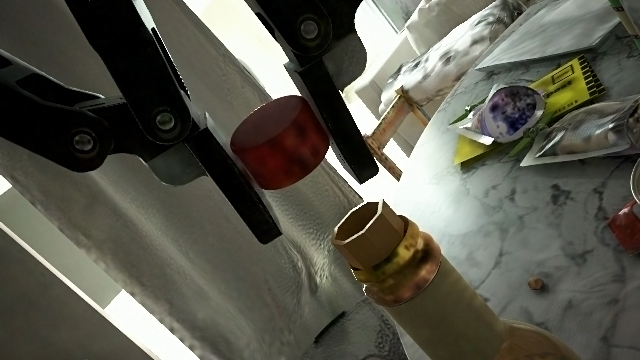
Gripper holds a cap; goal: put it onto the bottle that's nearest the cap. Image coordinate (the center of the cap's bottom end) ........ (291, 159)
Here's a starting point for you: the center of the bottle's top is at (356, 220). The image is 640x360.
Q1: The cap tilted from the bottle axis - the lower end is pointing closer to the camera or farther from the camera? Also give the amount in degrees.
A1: Farther, 17°

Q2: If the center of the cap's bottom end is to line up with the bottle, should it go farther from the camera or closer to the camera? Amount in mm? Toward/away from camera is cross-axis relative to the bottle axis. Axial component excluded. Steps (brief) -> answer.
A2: Lower end at (291, 159), bottle at (356, 220)
Gap along the axis ≈ 25.4 mm
Pushed straight on, it lands at (348, 222)
Its miss has a component of 3.8 px farther from the camera
Scale that way ≈ 1.24 px/mm
Offset = 3.8 / 1.24 = 3.1 mm
=> Closer, 3.1 mm

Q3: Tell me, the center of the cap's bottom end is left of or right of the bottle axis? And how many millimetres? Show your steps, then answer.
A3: Lower end at (291, 159), bottle at (356, 220)
Gap along the axis ≈ 25.4 mm
Pushed straight on, it lands at (348, 222)
Its miss has a component of 7.4 px left
Scale that way ≈ 3.44 px/mm
Offset = 7.4 / 3.44 = 2.2 mm
=> Left, 2.2 mm
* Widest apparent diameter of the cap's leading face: 86 px
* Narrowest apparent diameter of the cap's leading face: 41 px
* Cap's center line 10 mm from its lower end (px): (273, 132)
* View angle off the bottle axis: 69°
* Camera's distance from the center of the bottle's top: 14.4 cm
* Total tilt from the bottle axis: 18°
